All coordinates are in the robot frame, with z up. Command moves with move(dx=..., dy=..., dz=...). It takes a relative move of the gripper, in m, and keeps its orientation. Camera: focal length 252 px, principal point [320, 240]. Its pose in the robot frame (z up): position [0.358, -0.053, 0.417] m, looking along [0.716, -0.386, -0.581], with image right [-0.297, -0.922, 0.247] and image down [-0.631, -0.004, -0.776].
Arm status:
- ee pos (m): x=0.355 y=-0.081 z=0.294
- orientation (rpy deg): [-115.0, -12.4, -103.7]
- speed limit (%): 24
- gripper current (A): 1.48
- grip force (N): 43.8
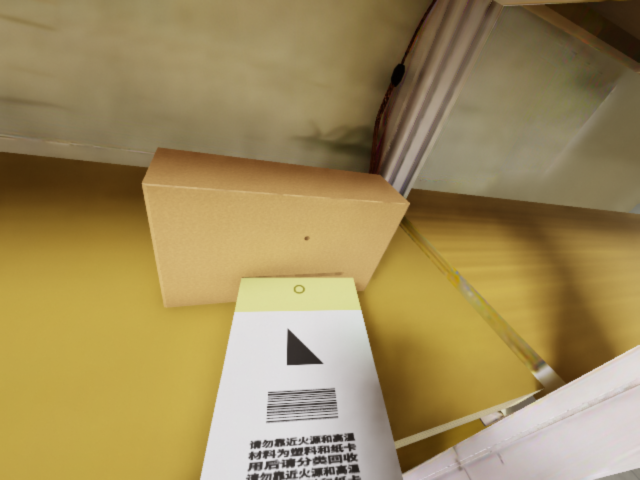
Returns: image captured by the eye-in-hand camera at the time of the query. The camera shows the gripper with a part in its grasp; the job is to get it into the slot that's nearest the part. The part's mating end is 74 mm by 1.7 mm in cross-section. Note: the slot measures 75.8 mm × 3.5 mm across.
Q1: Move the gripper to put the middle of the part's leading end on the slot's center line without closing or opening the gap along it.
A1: move(dx=0.000, dy=-0.003, dz=-0.009)
